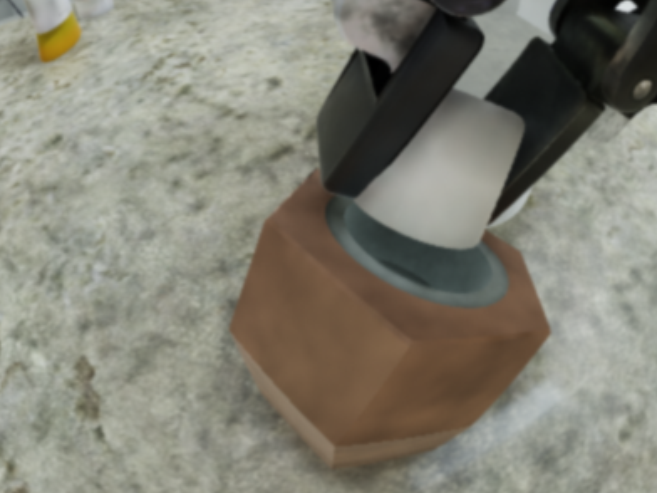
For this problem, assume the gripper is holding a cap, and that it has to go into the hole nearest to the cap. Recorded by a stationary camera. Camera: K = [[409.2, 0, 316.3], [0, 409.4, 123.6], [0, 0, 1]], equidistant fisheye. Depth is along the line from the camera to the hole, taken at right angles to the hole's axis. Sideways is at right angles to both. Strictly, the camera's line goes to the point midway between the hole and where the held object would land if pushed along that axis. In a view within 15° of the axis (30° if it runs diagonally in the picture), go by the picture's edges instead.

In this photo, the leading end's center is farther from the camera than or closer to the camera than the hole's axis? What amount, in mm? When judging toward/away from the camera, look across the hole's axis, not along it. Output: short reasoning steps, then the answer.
Leading end at [415, 214], hole at [420, 241]
Gap along the axis ≈ 2.8 mm
Pushed straight in, it lands at [409, 226]
Its miss has a component of 8.1 px farther from the camera
Scale that way ≈ 2.12 px/mm
Offset = 8.1 / 2.12 = 3.8 mm
=> Farther, 3.8 mm

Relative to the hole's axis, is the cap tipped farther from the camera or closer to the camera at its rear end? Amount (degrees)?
Farther, 4 degrees

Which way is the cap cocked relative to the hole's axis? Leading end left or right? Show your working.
Leading end at [415, 214]
20 mm back along its center line: [454, 115]
If it were straight, that would be at [458, 117]
The difference has a component of 4.8 px left
At about 5.51 px/mm, that's 4.8 / 5.51 = 0.9 mm
Its rear end leans asin(0.9 / 20) = 3° that way, so its leading end points right
=> Right
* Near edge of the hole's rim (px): [403, 277]
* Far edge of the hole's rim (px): [431, 215]
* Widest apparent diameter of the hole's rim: 161 px
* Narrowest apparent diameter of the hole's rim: 68 px
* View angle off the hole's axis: 66 degrees
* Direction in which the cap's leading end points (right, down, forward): [-0.32, 0.93, 0.17]
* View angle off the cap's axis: 73 degrees
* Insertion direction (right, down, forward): [-0.33, 0.91, 0.25]
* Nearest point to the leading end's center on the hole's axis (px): [427, 228]
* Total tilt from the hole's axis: 5 degrees
